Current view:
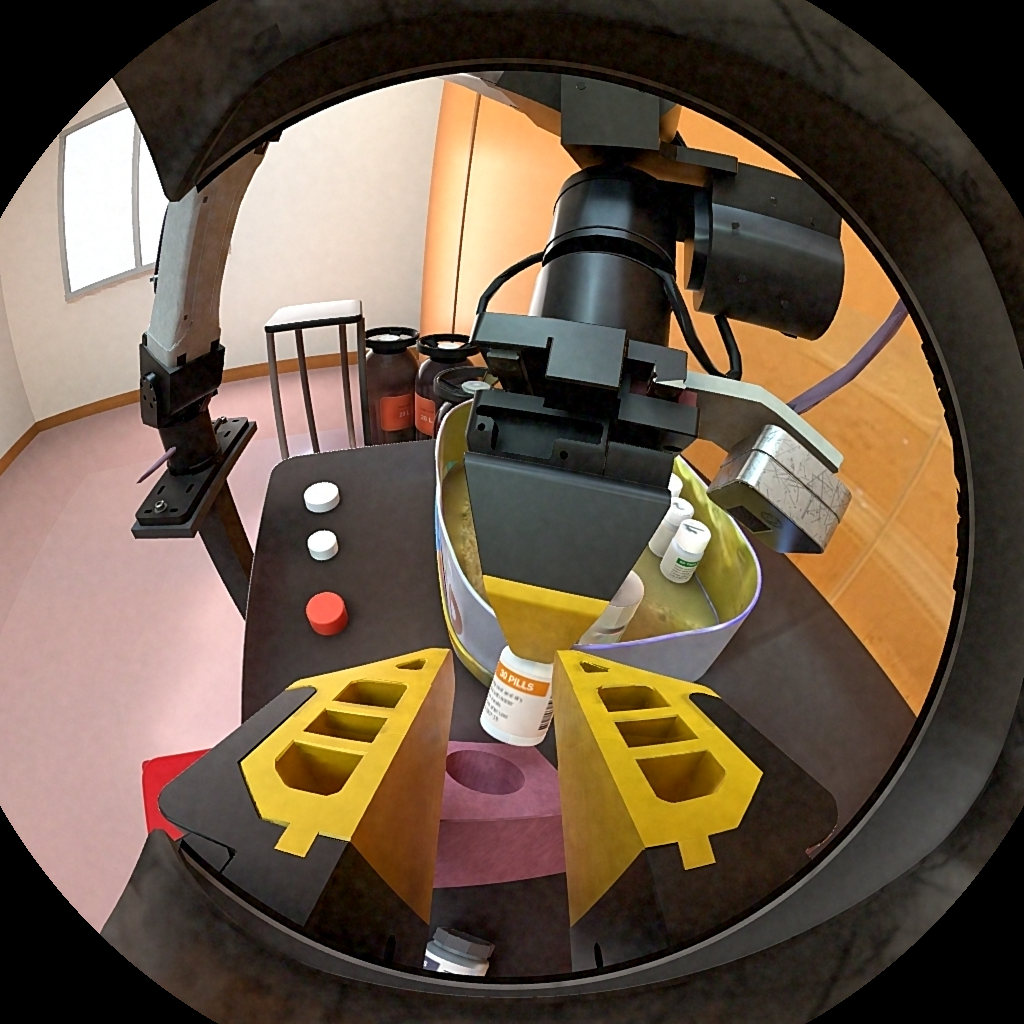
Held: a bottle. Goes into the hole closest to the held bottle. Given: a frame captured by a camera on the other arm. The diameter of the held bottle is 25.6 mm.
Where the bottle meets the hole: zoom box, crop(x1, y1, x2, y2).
crop(350, 620, 590, 860)
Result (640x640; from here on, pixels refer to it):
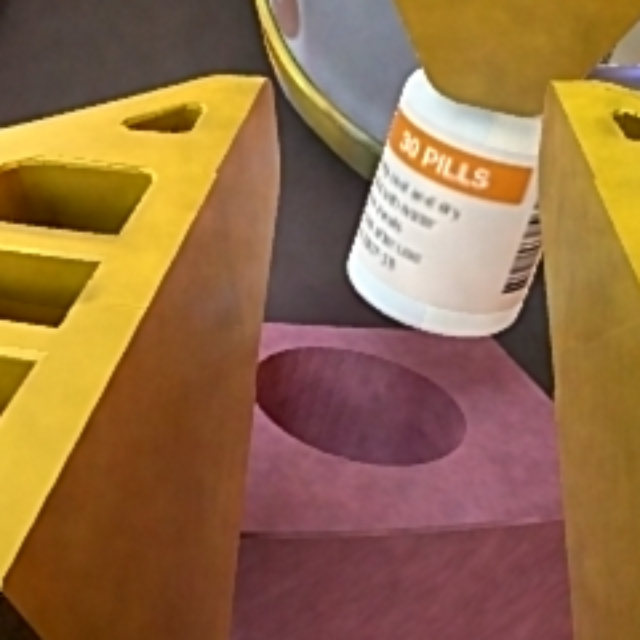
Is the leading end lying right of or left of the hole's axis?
Right
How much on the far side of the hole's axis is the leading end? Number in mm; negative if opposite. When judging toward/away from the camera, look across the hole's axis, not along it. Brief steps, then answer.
Leading end at (431, 292), hole at (359, 402)
Gap along the axis ≈ 15.4 mm
Pushed straight in, it lands at (404, 378)
Its miss has a component of 35.9 px away from the camera
Scale that way ≈ 3.28 px/mm
Offset = 35.9 / 3.28 = 10.9 mm
Answer: 10.9
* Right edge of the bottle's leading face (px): (516, 317)
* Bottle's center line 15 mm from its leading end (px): (462, 205)
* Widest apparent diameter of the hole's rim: 222 px
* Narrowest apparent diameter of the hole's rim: 107 px
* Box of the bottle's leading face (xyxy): [345, 248, 515, 341]
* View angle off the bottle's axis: 62°
